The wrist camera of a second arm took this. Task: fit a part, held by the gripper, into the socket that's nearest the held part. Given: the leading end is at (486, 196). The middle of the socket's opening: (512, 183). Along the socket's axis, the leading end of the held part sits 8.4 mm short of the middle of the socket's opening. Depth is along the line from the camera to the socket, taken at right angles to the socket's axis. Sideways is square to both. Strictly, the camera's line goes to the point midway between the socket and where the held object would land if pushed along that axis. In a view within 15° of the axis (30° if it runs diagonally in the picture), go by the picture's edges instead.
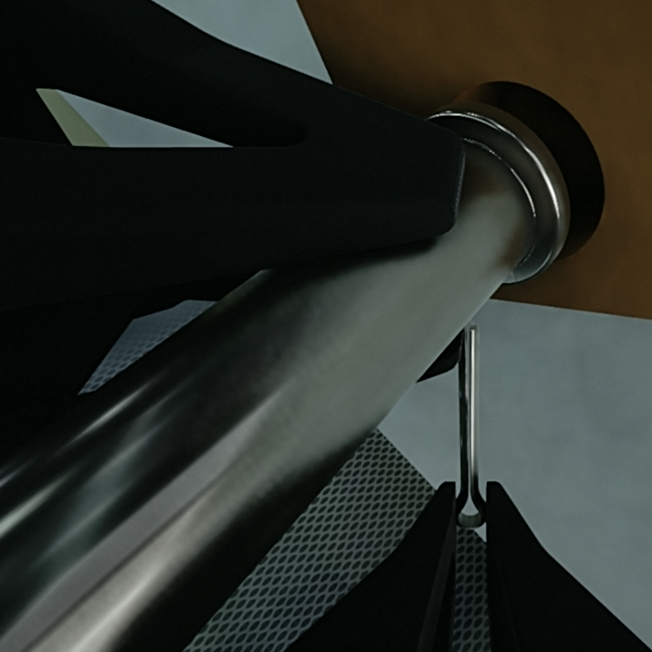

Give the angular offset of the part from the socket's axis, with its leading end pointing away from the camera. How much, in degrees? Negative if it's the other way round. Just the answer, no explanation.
0
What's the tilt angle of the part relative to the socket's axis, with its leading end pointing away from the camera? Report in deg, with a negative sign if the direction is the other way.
0
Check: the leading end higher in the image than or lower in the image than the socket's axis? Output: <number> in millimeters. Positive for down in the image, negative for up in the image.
-1.2
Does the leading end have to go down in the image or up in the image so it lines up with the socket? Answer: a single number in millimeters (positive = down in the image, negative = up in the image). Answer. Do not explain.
1.2
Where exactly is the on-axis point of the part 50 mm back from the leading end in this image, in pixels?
(161, 496)
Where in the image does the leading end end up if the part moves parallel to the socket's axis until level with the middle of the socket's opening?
(516, 168)
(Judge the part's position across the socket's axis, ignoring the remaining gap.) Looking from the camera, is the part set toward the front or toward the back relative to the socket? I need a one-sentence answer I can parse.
It is set toward the front.
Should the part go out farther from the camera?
Yes
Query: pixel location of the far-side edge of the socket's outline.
(465, 227)
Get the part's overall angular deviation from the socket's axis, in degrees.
0°
